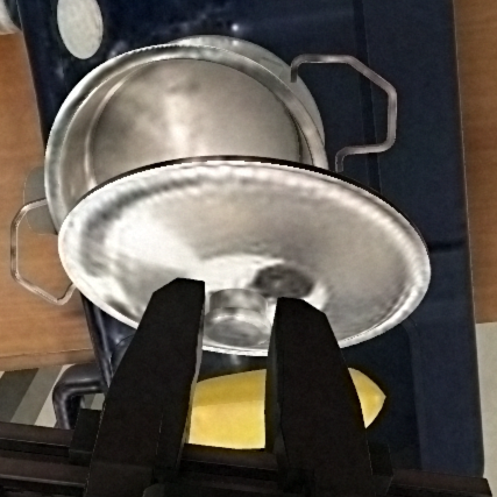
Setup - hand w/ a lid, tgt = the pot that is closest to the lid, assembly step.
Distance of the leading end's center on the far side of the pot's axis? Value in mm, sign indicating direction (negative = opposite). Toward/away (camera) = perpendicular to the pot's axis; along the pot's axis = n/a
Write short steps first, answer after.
Leading end at (241, 271), pot at (182, 188)
Gap along the axis ≈ 36.7 mm
Pushed straight on, it lands at (244, 215)
Its miss has a component of 14.1 px away from the camera
Scale that way ≈ 2.94 px/mm
Offset = 14.1 / 2.94 = 4.8 mm
So: 4.8

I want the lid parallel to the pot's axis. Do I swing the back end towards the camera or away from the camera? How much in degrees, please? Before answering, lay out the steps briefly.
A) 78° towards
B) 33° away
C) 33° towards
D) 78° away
Leading end at (241, 271)
10 mm back along its center line: (239, 307)
If it were straight, that would be at (240, 290)
The difference has a component of 19.7 px away from the camera
At about 3.66 px/mm, that's 19.7 / 3.66 = 5.4 mm
Its back end leans asin(5.4 / 10) = 33° that way, so its leading end points towards the camera
So: C

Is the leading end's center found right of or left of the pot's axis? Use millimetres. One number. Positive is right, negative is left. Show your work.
Leading end at (241, 271), pot at (182, 188)
Gap along the axis ≈ 36.7 mm
Pushed straight on, it lands at (244, 215)
Its miss has a component of 66.5 px right
Scale that way ≈ 3.13 px/mm
Offset = 66.5 / 3.13 = 21.2 mm
So: 21.2

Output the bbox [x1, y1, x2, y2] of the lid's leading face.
[59, 153, 429, 350]

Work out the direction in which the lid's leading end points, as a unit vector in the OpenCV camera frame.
[0.09, -0.70, 0.71]

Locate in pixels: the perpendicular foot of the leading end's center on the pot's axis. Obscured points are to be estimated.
(165, 238)
